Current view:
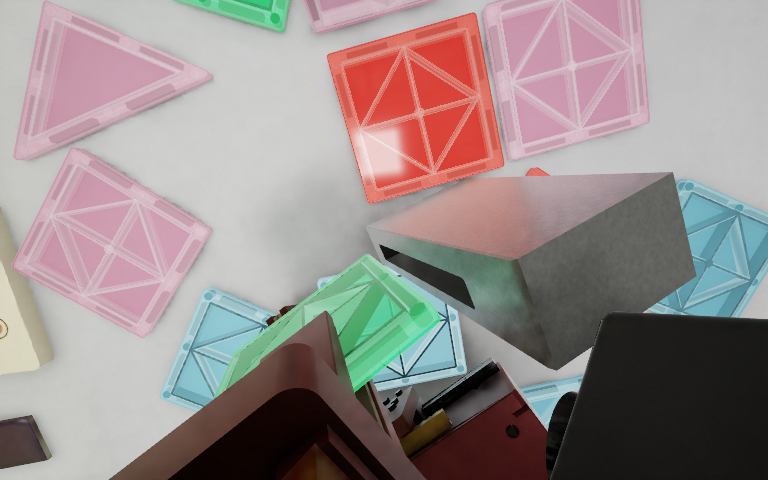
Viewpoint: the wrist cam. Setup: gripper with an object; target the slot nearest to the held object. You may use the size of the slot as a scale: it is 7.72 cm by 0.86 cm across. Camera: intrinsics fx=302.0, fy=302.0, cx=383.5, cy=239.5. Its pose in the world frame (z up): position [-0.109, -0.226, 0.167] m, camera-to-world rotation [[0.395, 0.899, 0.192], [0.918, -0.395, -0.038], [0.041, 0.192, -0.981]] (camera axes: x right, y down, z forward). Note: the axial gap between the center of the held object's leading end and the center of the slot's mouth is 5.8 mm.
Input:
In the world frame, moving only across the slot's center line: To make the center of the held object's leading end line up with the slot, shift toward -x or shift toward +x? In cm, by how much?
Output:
0.22 cm -x
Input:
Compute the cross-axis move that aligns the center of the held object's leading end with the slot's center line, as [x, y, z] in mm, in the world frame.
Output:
[-2.2, 1.3, 5.3]
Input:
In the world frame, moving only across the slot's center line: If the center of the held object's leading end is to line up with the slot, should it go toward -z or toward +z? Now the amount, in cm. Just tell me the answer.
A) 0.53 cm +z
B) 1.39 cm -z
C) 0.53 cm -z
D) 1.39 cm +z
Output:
A
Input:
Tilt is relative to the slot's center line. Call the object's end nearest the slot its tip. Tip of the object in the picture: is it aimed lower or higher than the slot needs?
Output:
higher
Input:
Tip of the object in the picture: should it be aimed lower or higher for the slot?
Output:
lower
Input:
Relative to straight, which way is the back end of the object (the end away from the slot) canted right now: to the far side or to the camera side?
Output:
Far side
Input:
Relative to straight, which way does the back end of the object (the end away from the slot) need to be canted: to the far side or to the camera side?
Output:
Camera side
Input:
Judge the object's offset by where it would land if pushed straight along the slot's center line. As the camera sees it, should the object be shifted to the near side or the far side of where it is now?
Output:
the near side
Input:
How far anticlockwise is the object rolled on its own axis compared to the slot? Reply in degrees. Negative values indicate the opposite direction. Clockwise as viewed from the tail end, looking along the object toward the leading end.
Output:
-2
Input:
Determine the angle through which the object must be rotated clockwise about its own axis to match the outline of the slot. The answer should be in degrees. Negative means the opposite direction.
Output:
-2
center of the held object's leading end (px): [393, 275]
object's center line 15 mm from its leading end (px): [360, 301]
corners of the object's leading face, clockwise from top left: [367, 252], [431, 301], [443, 319], [374, 262]
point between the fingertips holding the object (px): [312, 357]
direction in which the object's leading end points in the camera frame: [0.79, -0.59, 0.14]
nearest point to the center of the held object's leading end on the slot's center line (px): [396, 273]
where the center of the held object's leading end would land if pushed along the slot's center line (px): [407, 268]
